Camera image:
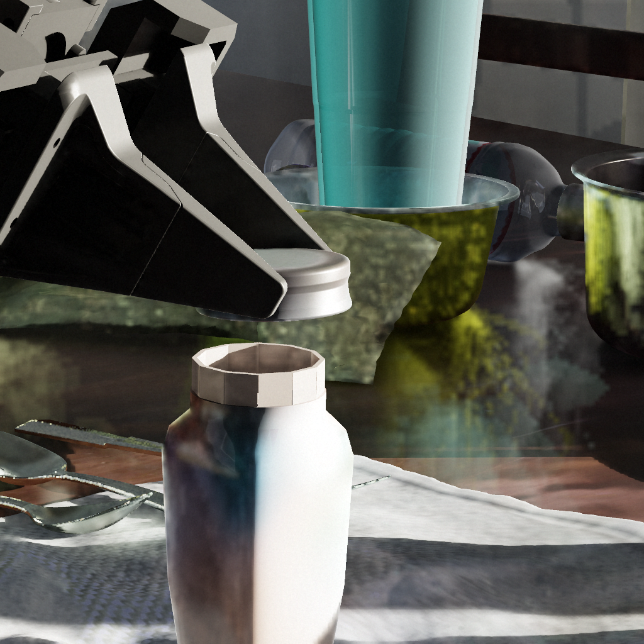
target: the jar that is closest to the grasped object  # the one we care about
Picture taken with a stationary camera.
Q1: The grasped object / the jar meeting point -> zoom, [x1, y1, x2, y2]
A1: [190, 170, 470, 450]
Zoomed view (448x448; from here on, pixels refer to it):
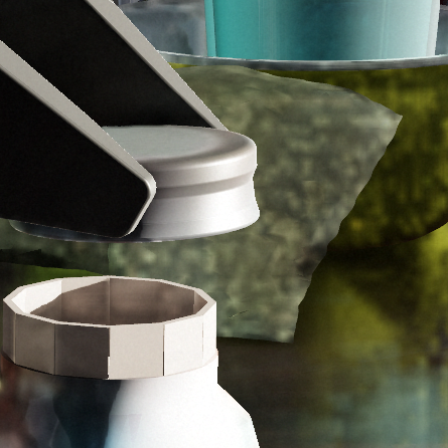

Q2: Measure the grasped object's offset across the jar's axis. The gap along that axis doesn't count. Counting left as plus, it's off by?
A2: -4 mm

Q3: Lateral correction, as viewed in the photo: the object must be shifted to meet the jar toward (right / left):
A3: Left

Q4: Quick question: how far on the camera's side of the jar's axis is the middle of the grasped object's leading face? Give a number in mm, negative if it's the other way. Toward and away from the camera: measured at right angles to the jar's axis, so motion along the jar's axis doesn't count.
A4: 2

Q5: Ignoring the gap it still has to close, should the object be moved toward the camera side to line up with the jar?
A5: No

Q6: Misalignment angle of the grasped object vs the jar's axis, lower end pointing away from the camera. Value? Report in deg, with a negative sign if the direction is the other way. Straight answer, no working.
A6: -2
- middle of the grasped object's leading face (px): (134, 219)
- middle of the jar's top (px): (109, 300)
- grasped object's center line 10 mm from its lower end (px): (132, 161)
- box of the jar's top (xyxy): [5, 276, 214, 327]
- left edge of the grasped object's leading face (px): (8, 222)
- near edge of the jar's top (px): (109, 327)
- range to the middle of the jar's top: 66.1 cm
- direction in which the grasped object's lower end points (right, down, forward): [0.02, 0.98, 0.19]
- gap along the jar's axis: 15 mm
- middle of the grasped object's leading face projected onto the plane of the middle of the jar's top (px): (133, 304)
